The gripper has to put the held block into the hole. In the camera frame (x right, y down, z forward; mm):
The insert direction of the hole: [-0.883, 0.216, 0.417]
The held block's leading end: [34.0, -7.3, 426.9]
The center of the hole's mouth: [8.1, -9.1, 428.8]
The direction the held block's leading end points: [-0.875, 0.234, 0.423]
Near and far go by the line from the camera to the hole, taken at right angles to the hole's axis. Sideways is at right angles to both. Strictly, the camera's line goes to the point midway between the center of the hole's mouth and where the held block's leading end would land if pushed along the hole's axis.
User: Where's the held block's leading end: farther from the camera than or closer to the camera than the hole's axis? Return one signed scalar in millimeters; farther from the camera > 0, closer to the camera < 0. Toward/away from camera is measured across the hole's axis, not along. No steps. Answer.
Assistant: 8.5

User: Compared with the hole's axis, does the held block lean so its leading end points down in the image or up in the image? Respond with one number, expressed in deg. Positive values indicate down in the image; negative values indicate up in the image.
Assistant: 1

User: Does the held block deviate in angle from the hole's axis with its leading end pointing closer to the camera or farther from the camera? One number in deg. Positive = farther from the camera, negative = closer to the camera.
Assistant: 0

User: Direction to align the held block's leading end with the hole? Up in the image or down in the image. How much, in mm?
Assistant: up, 8.0 mm
